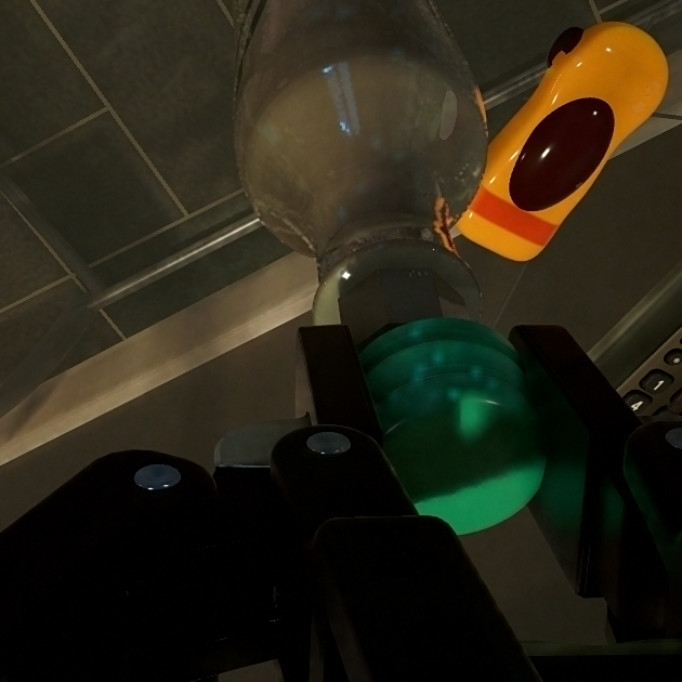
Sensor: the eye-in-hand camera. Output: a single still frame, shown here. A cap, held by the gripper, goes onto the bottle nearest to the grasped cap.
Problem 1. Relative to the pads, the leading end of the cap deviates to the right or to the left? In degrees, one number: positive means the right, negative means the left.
1
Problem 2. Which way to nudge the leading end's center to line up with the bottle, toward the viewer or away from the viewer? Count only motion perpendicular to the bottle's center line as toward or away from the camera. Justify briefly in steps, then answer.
Leading end at [432, 388], bottle at [409, 375]
Gap along the axis ≈ 5.7 mm
Pushed straight on, it lands at [426, 362]
Its miss has a component of 9.5 px toward the viewer
Scale that way ≈ 5.19 px/mm
Offset = 9.5 / 5.19 = 1.8 mm
Final answer: away
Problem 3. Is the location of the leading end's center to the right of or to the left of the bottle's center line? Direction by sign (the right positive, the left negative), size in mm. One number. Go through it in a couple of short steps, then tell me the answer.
Leading end at [432, 388], bottle at [409, 375]
Gap along the axis ≈ 5.7 mm
Pushed straight on, it lands at [426, 362]
Its miss has a component of 19.7 px to the right
Scale that way ≈ 6.95 px/mm
Offset = 19.7 / 6.95 = 2.8 mm
Final answer: 2.8
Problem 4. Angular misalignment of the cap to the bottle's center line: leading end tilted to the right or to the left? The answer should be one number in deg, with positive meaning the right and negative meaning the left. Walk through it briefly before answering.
Leading end at [432, 388]
10 mm back along its center line: [444, 437]
If it were straight, that would be at [444, 438]
The difference has a component of 0.3 px to the right
At about 7.57 px/mm, that's 0.3 / 7.57 = 0.0 mm
Its tail end leans asin(0.0 / 10) = 0° that way
Final answer: 0
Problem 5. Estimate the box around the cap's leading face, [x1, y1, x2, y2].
[341, 314, 525, 456]
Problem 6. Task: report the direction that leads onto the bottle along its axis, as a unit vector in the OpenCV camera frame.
[-0.02, -0.60, 0.80]
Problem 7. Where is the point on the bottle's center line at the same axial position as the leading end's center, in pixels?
[415, 402]
